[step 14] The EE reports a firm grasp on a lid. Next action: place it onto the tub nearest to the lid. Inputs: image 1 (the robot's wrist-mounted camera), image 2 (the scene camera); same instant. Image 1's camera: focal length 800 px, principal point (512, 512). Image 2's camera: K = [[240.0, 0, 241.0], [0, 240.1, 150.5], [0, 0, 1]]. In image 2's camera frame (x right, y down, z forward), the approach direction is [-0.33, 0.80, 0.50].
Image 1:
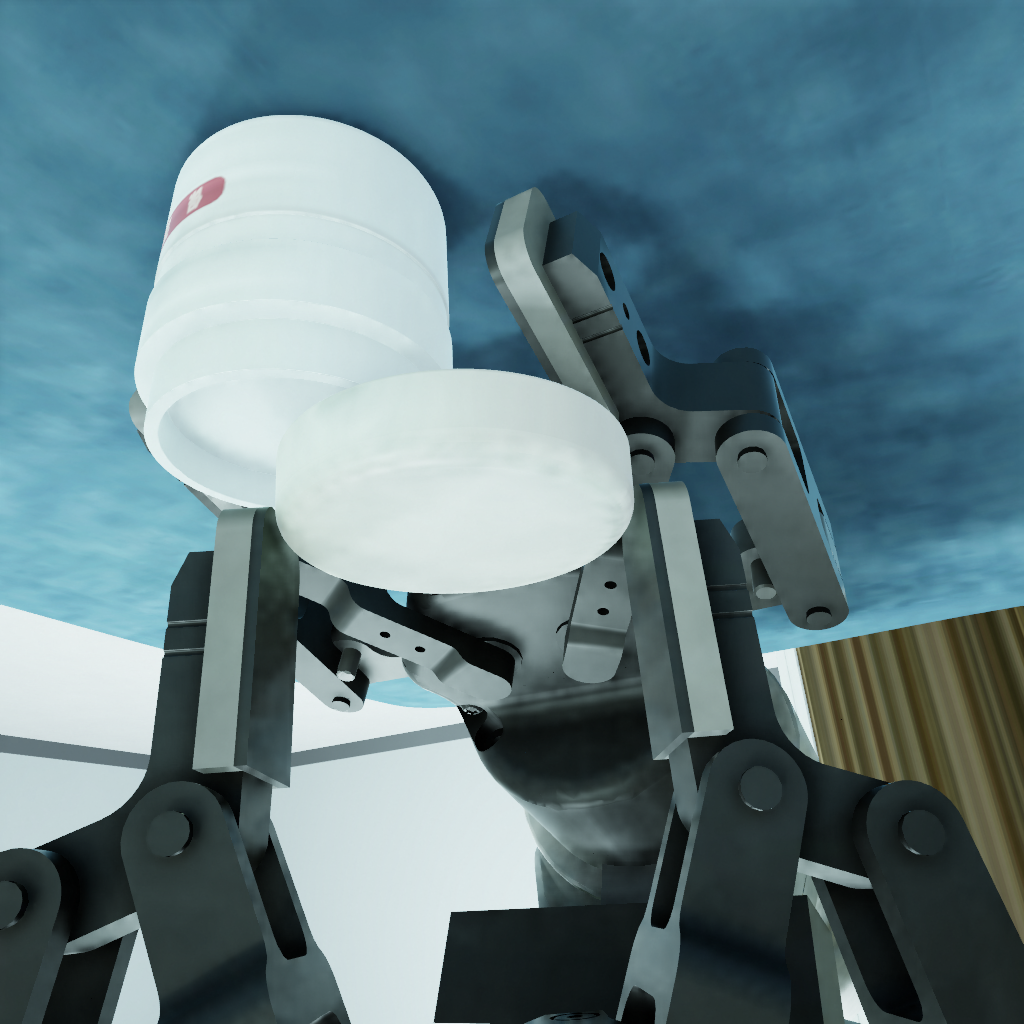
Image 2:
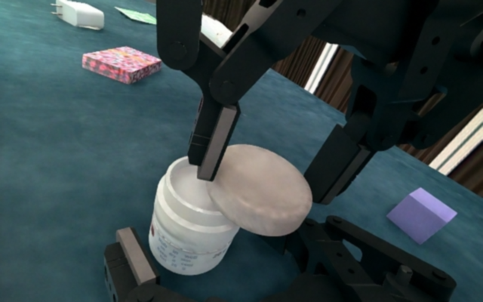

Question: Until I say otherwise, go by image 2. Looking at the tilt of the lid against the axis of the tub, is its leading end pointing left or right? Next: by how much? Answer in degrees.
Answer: 1 deg left
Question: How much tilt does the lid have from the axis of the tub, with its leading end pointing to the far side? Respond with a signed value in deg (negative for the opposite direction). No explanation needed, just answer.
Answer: 1
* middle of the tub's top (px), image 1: (296, 453)
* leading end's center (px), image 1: (456, 468)
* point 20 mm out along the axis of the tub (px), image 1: (286, 572)
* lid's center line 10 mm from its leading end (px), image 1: (458, 525)
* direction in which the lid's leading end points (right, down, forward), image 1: [-0.06, -0.90, 0.42]
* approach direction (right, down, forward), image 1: [-0.05, -0.90, 0.44]
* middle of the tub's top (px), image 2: (209, 181)
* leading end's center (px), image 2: (256, 191)
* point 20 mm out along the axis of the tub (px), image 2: (220, 150)
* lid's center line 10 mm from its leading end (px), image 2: (263, 177)
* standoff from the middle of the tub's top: 2 mm
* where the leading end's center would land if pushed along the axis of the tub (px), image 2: (254, 193)
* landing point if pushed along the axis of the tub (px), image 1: (455, 458)
